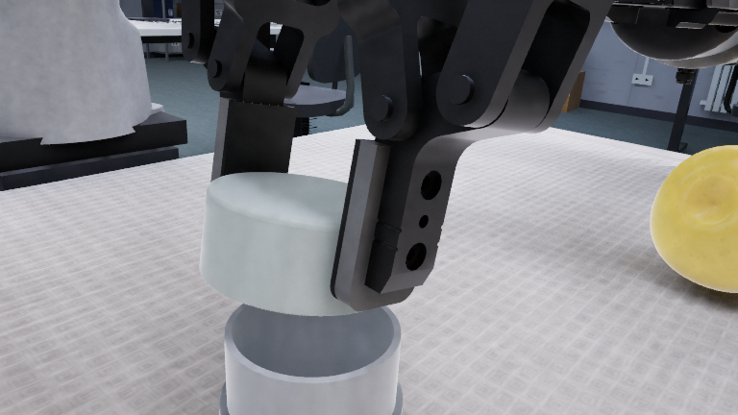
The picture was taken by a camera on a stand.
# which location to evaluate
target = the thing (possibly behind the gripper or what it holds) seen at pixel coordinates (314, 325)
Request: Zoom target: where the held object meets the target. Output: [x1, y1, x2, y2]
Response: [150, 55, 510, 415]
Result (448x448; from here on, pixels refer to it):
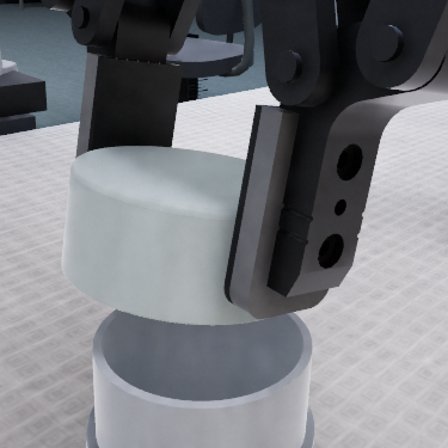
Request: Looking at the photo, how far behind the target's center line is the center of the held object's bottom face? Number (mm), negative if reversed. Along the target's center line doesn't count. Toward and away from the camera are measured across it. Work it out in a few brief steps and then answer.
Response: Leading end at (183, 271), target at (204, 337)
Gap along the axis ≈ 8.6 mm
Pushed straight on, it lands at (183, 306)
Its miss has a component of 31.2 px away from the viewer
Scale that way ≈ 2.47 px/mm
Offset = 31.2 / 2.47 = 12.6 mm
So: 12.6
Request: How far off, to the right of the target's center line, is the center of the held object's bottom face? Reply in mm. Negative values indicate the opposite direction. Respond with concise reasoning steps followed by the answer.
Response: Leading end at (183, 271), target at (204, 337)
Gap along the axis ≈ 8.6 mm
Pushed straight on, it lands at (183, 306)
Its miss has a component of 21.2 px to the left
Scale that way ≈ 4.68 px/mm
Offset = 21.2 / 4.68 = 4.5 mm
So: -4.5
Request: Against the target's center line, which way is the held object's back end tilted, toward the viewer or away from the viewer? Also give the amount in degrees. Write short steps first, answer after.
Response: If it were straight, the held object would be seen about 62° from end-on
It's seen about 68° from end-on
Its back end leans 68 - 62 = 6° away from the viewer, so its leading end points toward the viewer
So: 6° away
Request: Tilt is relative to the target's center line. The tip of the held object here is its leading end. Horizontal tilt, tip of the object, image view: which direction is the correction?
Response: Right
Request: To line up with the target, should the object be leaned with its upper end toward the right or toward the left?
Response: Its upper end should be leaned toward the left.
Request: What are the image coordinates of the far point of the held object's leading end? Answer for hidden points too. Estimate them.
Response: (184, 233)
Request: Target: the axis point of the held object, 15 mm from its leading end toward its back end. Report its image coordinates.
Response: (193, 206)
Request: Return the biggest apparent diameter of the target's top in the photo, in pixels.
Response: 219
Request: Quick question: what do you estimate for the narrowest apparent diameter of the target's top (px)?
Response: 121
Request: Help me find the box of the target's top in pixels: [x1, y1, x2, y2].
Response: [91, 285, 310, 406]
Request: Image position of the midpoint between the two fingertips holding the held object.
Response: (188, 234)
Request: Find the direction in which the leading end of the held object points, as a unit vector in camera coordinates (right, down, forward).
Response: [-0.16, 0.96, 0.24]
